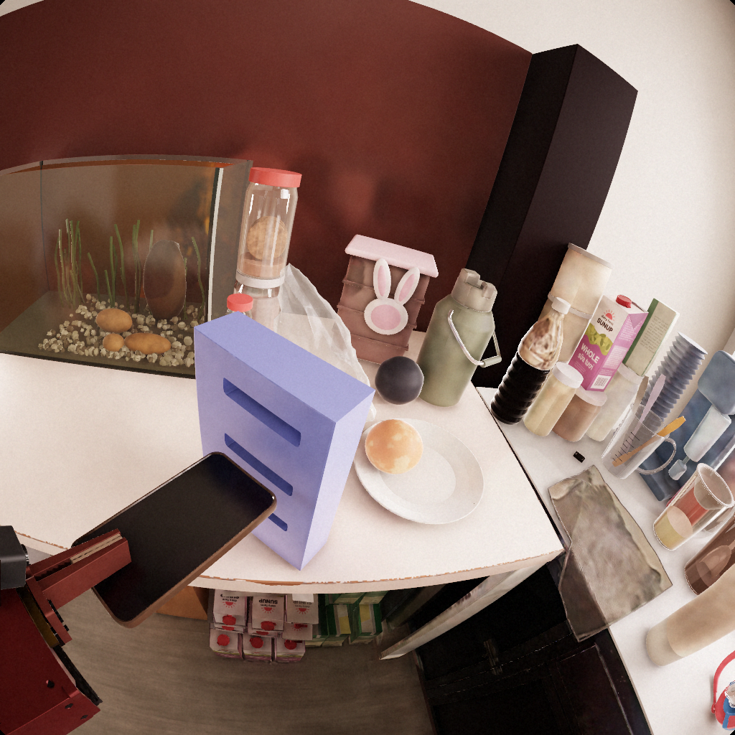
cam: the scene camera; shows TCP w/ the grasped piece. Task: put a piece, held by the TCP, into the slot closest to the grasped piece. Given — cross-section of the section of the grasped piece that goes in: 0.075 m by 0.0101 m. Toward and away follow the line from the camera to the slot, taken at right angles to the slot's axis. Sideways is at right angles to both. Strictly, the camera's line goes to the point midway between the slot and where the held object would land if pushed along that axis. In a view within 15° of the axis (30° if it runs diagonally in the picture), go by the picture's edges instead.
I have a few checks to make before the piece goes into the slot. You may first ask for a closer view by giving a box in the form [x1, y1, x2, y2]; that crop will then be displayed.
[90, 380, 390, 680]
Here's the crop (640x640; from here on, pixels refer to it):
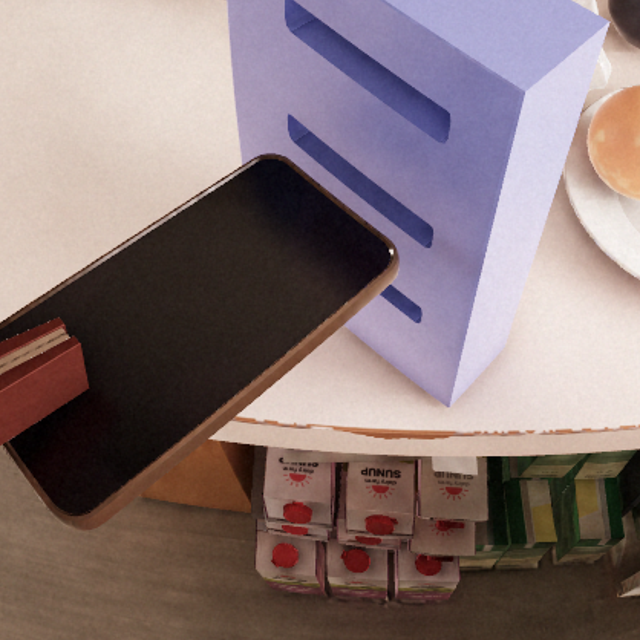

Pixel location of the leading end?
(338, 204)

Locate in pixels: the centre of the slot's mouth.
(355, 180)

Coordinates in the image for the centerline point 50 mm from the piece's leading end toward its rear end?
(239, 277)

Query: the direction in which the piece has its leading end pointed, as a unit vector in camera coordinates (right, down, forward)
[0.51, -0.35, 0.79]

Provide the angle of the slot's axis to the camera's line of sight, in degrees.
63°

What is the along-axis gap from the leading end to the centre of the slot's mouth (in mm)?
14.6 mm

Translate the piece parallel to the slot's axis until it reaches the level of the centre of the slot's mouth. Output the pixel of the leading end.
(364, 184)

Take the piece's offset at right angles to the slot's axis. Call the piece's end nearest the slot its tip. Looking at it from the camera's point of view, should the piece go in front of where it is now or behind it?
behind

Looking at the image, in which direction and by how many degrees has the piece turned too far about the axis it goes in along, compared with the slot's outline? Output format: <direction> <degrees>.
counterclockwise 2

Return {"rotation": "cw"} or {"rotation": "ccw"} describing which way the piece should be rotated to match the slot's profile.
{"rotation": "cw"}

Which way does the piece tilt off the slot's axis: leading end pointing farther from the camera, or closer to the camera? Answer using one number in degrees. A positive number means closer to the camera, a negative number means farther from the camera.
-1

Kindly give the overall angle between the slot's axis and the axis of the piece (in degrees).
1°
